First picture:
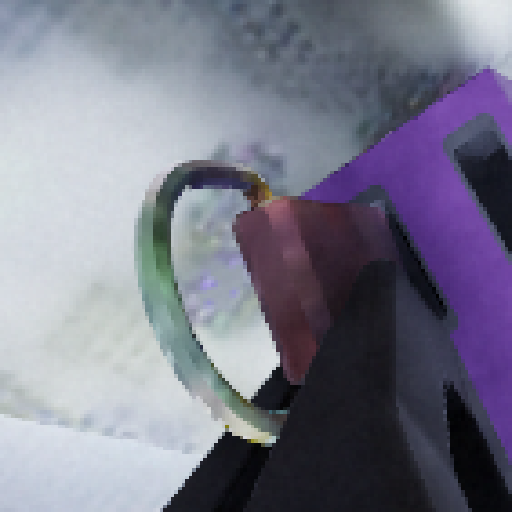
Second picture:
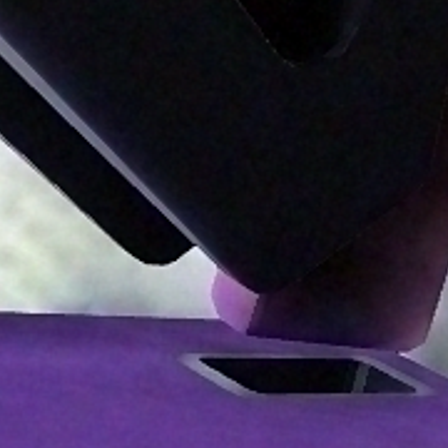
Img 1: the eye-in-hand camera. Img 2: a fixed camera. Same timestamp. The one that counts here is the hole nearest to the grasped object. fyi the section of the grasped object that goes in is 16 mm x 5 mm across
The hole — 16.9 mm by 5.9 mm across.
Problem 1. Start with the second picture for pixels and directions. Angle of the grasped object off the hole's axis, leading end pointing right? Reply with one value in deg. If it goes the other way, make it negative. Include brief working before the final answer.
Leading end at (315, 333)
10 mm back along its center line: (362, 188)
If it were straight, that would be at (355, 185)
The difference has a component of 7.7 px right
At about 15.42 px/mm, that's 7.7 / 15.42 = 0.5 mm
Its back end leans asin(0.5 / 10) = 3° that way, so its leading end points left
Answer: -3

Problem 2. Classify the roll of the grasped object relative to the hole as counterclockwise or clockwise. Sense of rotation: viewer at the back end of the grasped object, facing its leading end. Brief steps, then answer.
Across its leading end, its midline runs from (221, 322) to (401, 342)
Matched to the hole, that would run from (232, 331) to (390, 335)
So it's rolled about 8° clockwise
Answer: clockwise

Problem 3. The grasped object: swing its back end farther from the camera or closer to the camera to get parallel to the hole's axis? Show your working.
Leading end at (315, 333)
10 mm back along its center line: (362, 188)
If it were straight, that would be at (355, 185)
The difference has a component of 0.7 px closer to the camera
At about 1.86 px/mm, that's 0.7 / 1.86 = 0.4 mm
Its back end leans asin(0.4 / 10) = 2° that way, so its leading end points farther from the camera
Answer: farther
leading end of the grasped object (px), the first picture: (388, 272)
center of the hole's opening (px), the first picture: (397, 266)
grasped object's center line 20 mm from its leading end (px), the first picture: (321, 283)
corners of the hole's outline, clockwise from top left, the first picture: (346, 220), (383, 196), (450, 315), (411, 337)
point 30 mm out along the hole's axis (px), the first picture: (273, 293)
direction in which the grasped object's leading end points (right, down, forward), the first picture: [0.29, 0.00, 0.96]
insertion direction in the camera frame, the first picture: [0.34, -0.03, 0.94]
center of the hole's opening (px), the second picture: (312, 375)
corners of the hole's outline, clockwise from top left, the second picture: (192, 357), (359, 359), (423, 392), (257, 394)
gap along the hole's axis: 2.7 mm
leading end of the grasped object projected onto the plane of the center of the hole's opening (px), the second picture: (305, 373)
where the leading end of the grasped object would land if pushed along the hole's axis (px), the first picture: (396, 270)
